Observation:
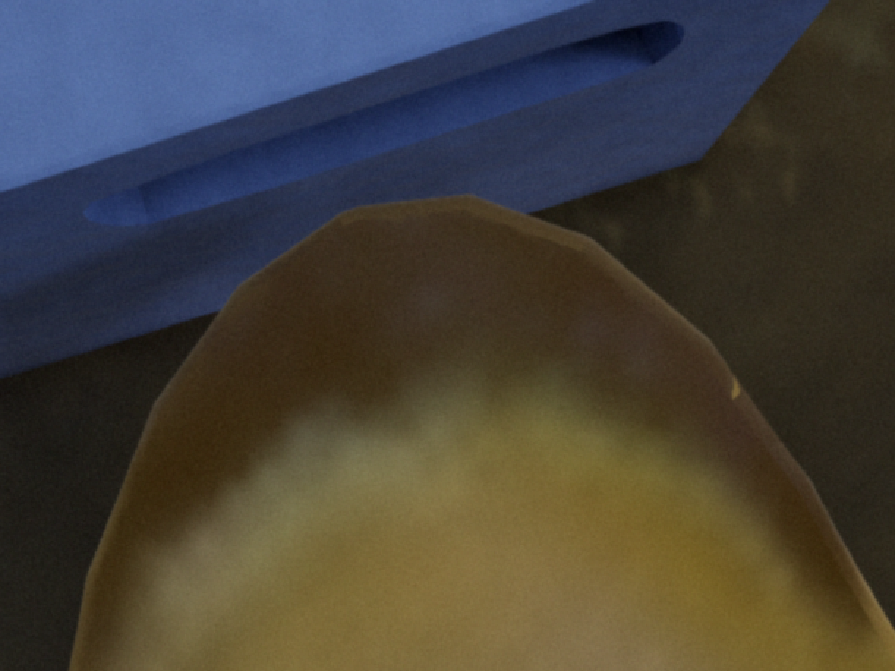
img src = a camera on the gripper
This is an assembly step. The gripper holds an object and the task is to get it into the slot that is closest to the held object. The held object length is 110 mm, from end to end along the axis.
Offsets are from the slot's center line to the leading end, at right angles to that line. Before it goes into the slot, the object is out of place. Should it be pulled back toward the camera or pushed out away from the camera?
Pushed out
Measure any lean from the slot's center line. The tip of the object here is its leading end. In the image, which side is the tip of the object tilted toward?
Right
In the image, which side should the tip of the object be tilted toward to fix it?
Left
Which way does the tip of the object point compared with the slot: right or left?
Right
